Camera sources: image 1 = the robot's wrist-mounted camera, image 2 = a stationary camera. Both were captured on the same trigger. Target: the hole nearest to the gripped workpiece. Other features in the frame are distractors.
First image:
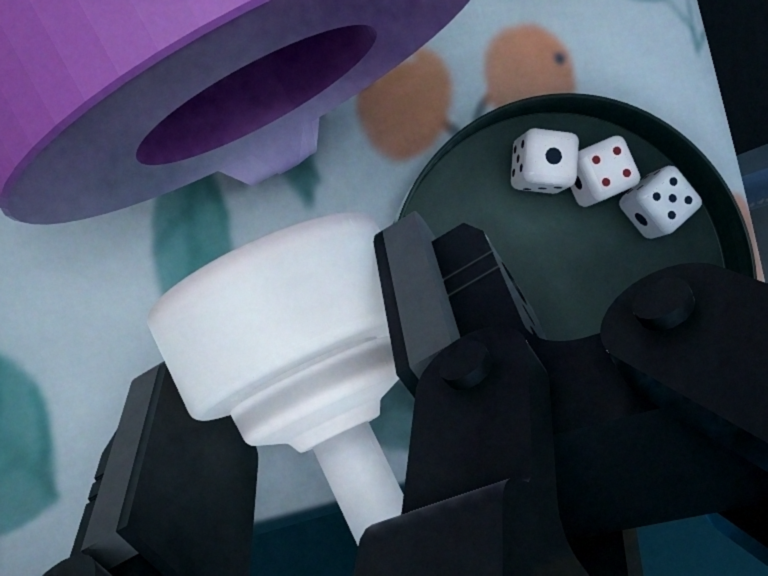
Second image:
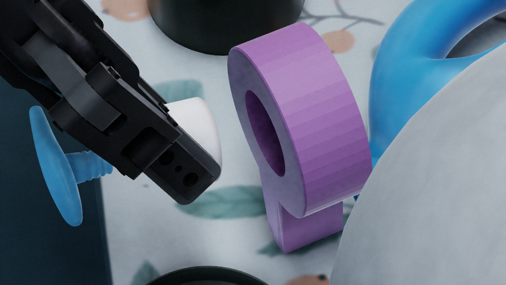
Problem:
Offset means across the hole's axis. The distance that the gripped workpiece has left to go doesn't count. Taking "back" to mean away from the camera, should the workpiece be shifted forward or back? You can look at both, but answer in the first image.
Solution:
forward

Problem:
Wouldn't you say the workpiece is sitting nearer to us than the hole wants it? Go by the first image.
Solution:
No

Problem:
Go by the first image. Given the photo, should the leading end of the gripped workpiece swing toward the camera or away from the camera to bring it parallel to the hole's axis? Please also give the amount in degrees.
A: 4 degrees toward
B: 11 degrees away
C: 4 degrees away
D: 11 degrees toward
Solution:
D

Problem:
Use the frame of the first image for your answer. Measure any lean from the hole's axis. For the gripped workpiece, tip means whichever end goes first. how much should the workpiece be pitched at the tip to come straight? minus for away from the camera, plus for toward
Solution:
+11°
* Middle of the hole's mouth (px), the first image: (258, 98)
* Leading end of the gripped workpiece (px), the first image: (262, 271)
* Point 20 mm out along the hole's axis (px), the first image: (328, 225)
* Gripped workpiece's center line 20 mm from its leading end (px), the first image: (323, 397)
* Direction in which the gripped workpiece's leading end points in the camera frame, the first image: [-0.44, -0.88, 0.16]
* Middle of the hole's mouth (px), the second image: (264, 133)
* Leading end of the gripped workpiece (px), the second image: (206, 139)
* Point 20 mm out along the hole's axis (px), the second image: (219, 151)
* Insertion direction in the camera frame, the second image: [0.90, -0.37, 0.22]
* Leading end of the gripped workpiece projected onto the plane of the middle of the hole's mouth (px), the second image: (253, 120)
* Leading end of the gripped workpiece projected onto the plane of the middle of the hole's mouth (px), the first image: (191, 141)
